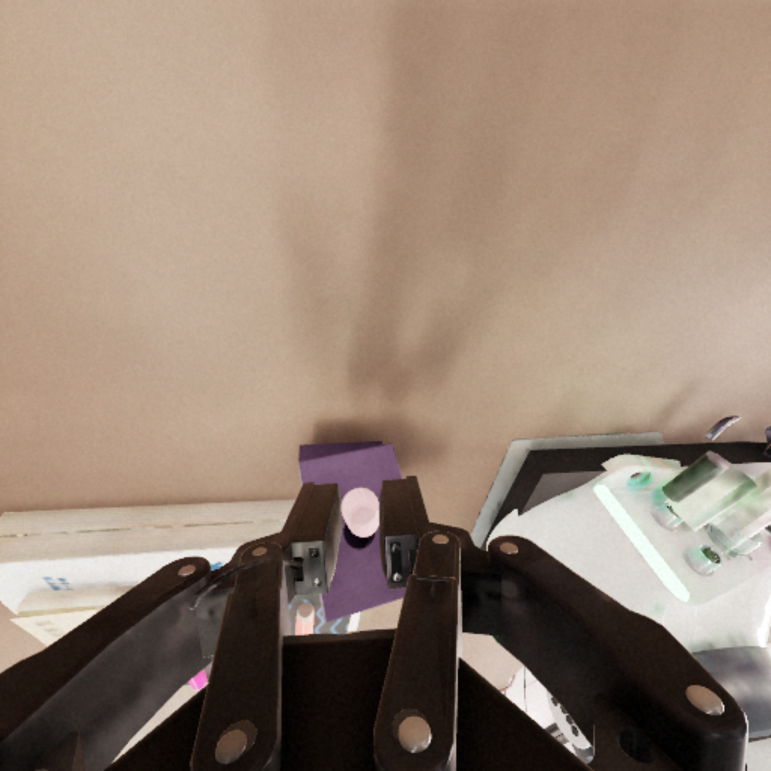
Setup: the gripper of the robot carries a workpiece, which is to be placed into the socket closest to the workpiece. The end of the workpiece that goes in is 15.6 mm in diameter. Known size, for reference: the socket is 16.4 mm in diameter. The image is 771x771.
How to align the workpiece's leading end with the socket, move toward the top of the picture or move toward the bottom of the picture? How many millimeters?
down, 3 mm
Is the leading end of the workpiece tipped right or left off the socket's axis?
right
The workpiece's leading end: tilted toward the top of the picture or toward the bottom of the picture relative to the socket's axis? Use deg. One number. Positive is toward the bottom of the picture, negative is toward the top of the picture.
+2
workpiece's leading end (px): [363, 520]
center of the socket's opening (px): [359, 531]
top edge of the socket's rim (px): [359, 515]
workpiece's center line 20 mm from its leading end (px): [361, 512]
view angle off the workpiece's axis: 10°
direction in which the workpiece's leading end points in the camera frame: [0.00, 0.48, 0.88]
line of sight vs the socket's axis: 10°
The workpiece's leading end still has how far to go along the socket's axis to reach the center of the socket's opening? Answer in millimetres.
Hard to tell when looking along the axis: roughly 8 to 30 mm. A look from the side would settle it.
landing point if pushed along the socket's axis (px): [357, 525]
